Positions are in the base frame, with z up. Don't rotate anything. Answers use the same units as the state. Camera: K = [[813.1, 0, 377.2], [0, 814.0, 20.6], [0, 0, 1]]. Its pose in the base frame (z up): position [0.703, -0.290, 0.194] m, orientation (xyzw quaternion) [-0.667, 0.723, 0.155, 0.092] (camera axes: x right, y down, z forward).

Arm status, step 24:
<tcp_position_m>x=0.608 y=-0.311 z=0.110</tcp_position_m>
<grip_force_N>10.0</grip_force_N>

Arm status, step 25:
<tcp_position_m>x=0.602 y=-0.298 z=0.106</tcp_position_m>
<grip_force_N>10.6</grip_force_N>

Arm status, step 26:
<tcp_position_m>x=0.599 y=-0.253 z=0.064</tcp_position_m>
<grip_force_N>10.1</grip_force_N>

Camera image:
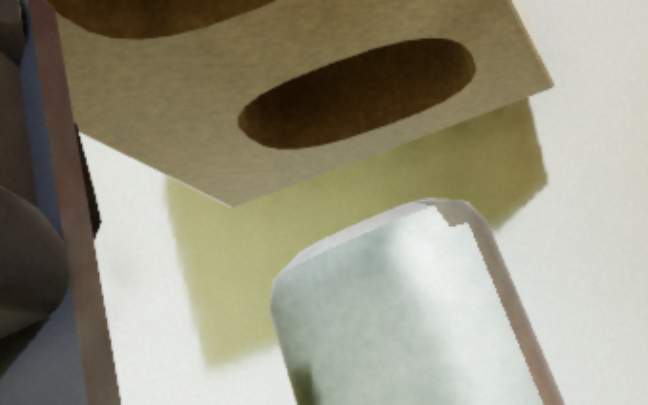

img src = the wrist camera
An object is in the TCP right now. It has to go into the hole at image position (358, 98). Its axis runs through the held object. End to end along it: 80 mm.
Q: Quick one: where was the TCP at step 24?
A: x=0.608 y=-0.311 z=0.110
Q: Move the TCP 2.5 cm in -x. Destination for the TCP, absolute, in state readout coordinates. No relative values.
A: x=0.574 y=-0.253 z=0.064
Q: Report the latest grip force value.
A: 10.1 N
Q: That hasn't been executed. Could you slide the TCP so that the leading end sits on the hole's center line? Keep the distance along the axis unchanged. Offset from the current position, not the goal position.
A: x=0.013 y=-0.009 z=0.014
